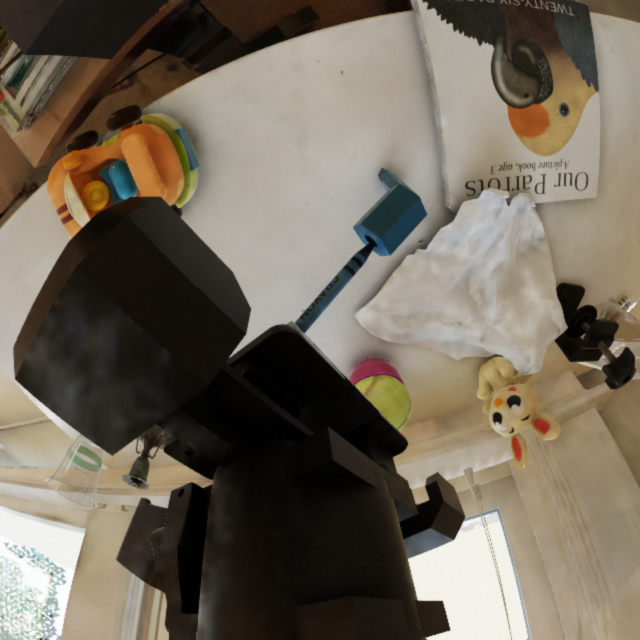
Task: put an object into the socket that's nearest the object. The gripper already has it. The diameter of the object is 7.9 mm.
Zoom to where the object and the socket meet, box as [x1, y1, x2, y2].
[310, 210, 410, 310]
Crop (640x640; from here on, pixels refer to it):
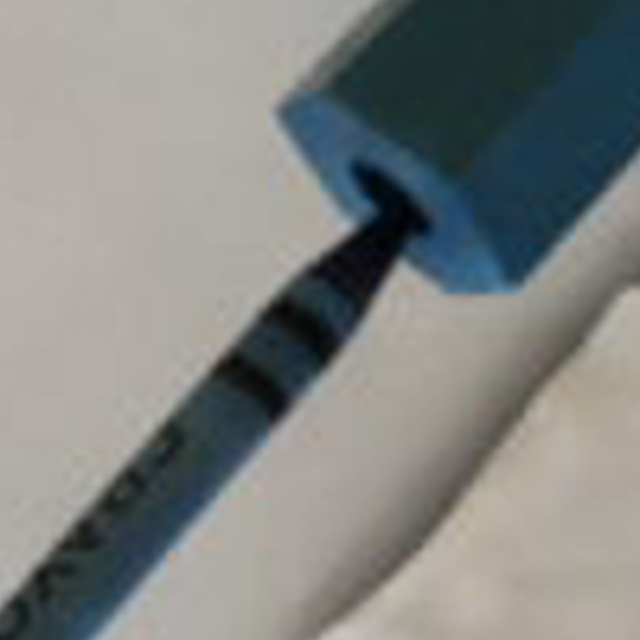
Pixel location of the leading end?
(401, 216)
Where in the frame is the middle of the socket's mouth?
(390, 199)
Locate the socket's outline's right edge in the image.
(430, 236)
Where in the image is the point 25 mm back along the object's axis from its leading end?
(240, 401)
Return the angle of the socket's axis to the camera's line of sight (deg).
72
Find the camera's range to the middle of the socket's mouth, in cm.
20.0 cm
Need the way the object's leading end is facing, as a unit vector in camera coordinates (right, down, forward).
[0.63, -0.74, 0.23]
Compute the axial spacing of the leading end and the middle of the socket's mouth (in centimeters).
0.0
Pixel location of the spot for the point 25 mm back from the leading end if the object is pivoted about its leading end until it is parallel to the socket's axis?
(224, 407)
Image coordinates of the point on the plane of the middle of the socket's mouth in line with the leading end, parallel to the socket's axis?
(404, 213)
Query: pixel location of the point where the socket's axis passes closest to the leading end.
(387, 202)
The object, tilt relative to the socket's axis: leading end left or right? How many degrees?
1 degree left
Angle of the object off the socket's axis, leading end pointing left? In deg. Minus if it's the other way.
+1
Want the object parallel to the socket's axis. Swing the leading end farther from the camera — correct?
No
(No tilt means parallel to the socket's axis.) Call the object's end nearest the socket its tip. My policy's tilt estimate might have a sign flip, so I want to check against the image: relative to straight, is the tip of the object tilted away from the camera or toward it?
The tip is tilted away from the camera.
